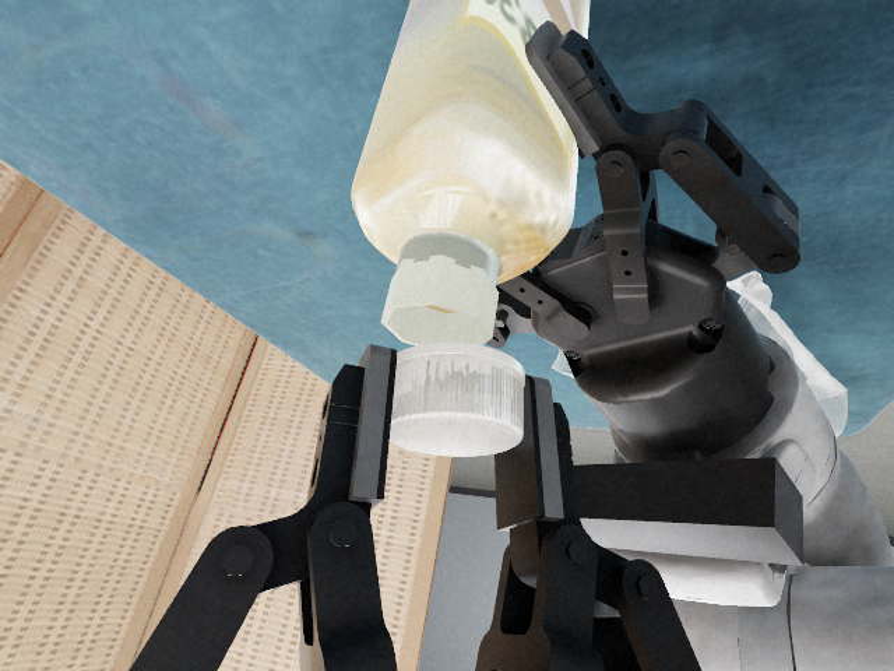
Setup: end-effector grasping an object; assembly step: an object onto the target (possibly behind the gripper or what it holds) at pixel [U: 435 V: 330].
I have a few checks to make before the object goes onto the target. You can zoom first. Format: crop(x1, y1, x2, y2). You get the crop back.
crop(350, 220, 600, 470)
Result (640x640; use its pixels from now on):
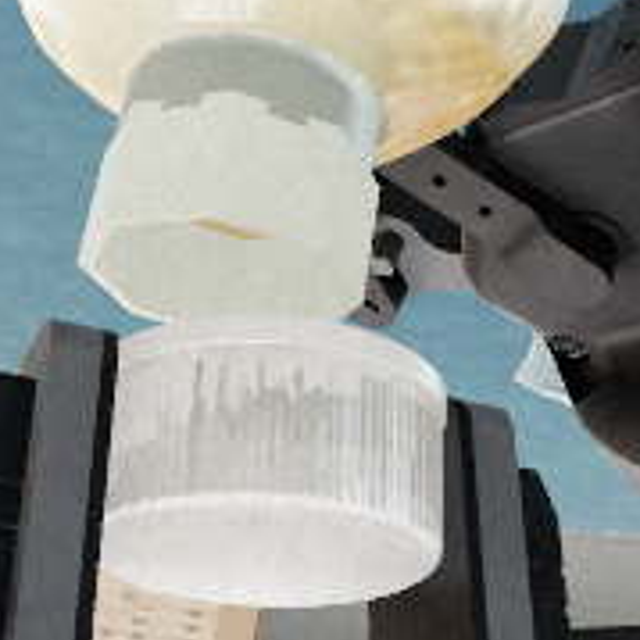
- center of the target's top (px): (216, 282)
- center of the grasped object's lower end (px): (266, 393)
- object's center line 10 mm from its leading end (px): (262, 485)
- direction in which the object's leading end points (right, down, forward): [0.05, -0.88, 0.47]
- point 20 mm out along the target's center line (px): (180, 456)
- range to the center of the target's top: 14.2 cm
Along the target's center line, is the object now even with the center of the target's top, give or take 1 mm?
no
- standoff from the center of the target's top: 12 mm
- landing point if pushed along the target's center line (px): (284, 292)
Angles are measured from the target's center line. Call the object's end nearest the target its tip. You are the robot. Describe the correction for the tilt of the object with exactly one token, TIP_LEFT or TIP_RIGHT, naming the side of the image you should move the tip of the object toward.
TIP_RIGHT
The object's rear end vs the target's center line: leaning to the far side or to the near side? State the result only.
near side
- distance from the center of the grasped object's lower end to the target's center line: 7 mm
